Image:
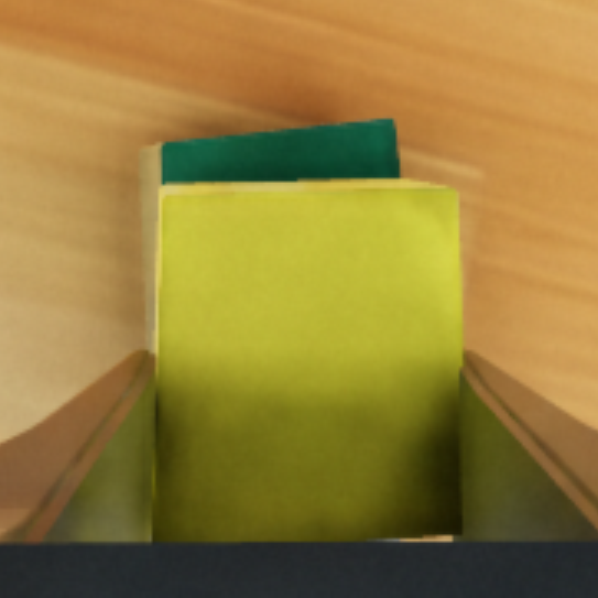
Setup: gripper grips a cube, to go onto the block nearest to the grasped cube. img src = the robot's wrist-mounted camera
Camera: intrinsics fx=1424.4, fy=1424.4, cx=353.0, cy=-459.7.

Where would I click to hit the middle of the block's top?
(291, 262)
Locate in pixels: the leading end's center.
(285, 323)
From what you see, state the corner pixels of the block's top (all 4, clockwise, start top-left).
(160, 139), (399, 116), (425, 389), (170, 425)
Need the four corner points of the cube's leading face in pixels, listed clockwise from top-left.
(159, 184), (409, 178), (418, 469), (150, 483)
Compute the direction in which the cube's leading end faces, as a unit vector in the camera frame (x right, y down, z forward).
[-0.14, 0.38, 0.92]
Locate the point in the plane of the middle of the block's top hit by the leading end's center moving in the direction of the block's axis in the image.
(282, 322)
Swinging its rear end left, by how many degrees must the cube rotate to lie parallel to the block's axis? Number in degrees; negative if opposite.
-5
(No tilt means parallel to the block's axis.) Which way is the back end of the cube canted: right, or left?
It's canted left.
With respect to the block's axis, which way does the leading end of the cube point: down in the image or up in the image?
Up
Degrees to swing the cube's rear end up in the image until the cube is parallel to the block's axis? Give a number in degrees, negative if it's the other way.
2
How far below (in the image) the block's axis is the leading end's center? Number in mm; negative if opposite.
6.1
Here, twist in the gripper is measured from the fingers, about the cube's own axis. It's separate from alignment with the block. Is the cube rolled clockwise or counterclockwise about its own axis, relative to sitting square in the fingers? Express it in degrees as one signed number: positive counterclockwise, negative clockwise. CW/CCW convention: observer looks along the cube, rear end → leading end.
1
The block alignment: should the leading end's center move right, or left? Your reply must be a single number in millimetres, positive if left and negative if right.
-0.9
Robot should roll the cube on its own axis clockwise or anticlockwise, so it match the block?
anticlockwise
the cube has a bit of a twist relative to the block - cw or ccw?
cw
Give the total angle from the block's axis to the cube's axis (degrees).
5
